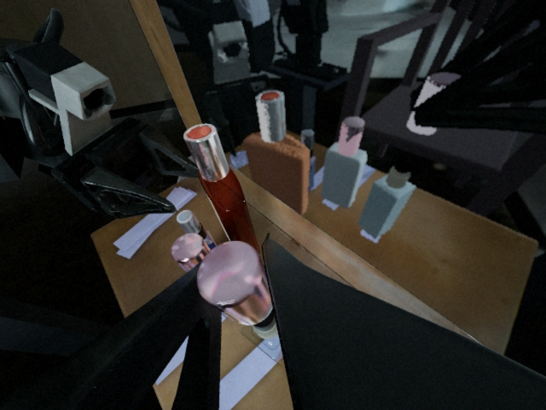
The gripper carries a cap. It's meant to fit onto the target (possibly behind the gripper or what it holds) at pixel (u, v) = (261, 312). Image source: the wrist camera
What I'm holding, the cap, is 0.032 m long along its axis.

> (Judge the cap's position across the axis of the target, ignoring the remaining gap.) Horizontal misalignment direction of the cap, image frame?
left
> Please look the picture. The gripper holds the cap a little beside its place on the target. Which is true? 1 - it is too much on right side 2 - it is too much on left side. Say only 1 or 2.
2
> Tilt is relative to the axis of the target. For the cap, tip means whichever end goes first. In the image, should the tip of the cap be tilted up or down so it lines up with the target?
down
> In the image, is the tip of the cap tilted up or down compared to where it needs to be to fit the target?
up
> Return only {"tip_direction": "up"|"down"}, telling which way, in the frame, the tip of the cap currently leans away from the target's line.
{"tip_direction": "up"}
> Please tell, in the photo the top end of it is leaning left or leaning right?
left
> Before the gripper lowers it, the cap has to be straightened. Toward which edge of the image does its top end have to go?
Right
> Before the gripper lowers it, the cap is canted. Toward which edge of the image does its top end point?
Left
